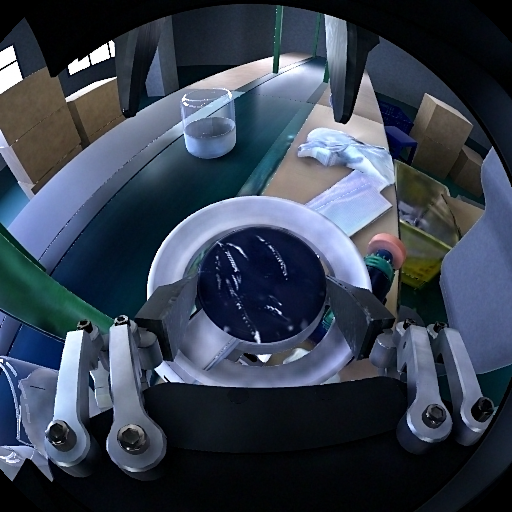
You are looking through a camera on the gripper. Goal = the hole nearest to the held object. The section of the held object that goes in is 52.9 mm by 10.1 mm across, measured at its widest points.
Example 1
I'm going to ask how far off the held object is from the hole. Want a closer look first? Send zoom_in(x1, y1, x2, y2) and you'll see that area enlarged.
zoom_in(200, 290, 300, 390)
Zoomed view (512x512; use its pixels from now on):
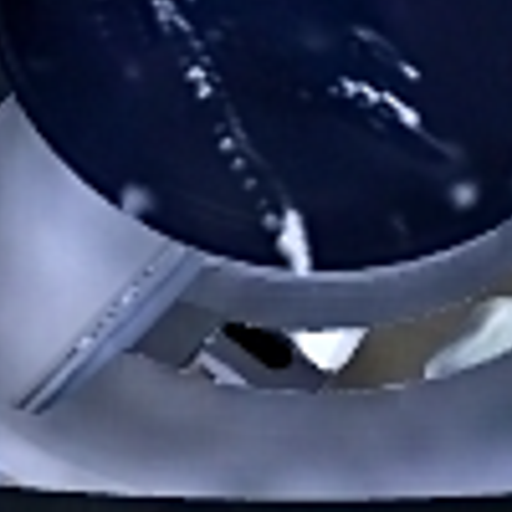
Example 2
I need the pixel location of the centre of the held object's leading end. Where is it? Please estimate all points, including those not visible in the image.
[266, 300]
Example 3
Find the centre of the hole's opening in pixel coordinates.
[216, 299]
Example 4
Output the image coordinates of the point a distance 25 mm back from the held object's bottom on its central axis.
[269, 280]
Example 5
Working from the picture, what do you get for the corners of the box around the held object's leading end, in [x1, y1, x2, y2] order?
[187, 230, 348, 370]
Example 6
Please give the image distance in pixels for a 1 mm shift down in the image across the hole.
3.4
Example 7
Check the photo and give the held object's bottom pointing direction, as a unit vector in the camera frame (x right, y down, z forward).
[-0.04, 0.57, 0.82]
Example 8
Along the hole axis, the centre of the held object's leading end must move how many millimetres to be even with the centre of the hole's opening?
Can't tell exactly when looking along the axis: probably 8 to 43 mm. A side view would settle it.
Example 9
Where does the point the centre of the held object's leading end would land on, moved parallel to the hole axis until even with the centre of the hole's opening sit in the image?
[265, 313]
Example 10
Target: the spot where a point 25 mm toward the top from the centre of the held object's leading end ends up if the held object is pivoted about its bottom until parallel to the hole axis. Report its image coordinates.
[268, 282]
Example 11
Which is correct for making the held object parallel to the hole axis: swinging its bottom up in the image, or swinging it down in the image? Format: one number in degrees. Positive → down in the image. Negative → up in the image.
-1
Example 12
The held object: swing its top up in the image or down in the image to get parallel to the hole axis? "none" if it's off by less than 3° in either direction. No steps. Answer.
none
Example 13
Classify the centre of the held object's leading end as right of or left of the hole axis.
right
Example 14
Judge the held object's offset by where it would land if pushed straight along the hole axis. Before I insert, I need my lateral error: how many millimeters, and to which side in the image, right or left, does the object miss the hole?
14 mm, right
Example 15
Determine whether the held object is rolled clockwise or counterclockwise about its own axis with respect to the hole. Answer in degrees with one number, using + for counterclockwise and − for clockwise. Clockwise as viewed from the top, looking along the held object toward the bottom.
-2
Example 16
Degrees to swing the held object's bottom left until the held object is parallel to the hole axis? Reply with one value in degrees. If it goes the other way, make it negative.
-1
